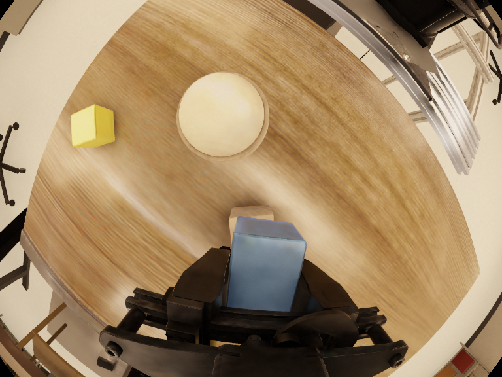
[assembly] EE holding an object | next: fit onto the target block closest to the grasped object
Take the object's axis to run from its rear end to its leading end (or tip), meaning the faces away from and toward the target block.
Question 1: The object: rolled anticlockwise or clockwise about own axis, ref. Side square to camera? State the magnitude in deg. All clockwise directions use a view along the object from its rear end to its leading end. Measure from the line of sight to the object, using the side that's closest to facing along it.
clockwise, 11.7 degrees
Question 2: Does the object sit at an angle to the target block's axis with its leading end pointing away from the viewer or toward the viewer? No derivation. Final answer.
away
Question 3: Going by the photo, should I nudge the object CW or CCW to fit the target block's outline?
Nudge it 11.3° CCW.
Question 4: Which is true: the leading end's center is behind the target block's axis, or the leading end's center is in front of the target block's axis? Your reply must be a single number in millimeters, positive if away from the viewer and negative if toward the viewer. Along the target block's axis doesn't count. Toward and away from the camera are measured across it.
-5
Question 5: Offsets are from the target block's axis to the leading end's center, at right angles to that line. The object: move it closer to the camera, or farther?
Farther
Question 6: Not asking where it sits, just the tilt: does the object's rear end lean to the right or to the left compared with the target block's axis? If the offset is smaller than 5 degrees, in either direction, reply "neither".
neither
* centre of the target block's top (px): (254, 257)
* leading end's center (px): (258, 269)
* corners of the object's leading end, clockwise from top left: (237, 215), (294, 222), (275, 312), (227, 307)
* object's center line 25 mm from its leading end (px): (260, 294)
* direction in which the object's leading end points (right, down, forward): [0.00, -0.09, 1.00]
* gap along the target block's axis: 26 mm
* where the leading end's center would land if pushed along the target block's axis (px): (256, 250)
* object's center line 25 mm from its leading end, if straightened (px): (261, 296)
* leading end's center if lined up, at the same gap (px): (255, 277)
